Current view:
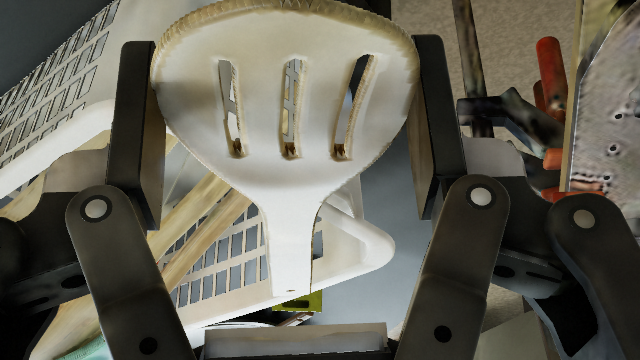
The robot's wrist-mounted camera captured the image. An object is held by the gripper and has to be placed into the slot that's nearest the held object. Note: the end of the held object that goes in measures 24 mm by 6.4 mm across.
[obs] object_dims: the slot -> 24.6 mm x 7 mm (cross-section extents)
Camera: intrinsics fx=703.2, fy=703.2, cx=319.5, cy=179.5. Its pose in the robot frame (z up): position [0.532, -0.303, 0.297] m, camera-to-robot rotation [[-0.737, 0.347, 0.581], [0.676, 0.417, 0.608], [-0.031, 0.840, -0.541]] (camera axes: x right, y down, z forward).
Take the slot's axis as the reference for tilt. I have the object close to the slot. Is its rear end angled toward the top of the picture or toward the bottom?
Top
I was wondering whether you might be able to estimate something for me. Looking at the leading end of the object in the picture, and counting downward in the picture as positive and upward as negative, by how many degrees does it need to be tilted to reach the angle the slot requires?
-8°
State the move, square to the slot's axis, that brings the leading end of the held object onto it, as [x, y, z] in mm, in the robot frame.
[2.0, 1.3, 5.6]
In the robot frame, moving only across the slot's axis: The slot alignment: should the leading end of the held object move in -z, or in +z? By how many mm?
5.6 mm +z
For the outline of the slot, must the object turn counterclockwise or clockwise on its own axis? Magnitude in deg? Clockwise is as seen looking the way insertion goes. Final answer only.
5 degrees clockwise
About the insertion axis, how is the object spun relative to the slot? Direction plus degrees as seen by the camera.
CCW 5°
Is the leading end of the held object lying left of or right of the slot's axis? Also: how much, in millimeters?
0.8 mm right
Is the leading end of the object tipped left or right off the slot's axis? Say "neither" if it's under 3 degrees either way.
neither
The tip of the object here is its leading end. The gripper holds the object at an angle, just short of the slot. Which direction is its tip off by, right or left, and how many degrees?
Left, 2 degrees
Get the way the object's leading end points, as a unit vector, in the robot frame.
[0.70, 0.68, -0.24]
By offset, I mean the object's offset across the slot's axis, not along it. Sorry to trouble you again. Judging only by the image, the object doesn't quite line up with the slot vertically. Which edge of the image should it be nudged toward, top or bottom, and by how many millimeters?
Bottom, 6.1 mm
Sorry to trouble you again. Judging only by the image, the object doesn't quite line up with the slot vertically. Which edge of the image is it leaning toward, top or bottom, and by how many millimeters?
Top, 6.1 mm
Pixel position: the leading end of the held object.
(290, 290)
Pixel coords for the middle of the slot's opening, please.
(295, 303)
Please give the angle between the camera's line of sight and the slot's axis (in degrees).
1
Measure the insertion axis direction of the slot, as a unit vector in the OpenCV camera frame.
[-0.02, 0.18, 0.98]
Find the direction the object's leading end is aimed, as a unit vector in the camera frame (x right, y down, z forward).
[-0.05, 0.32, 0.95]
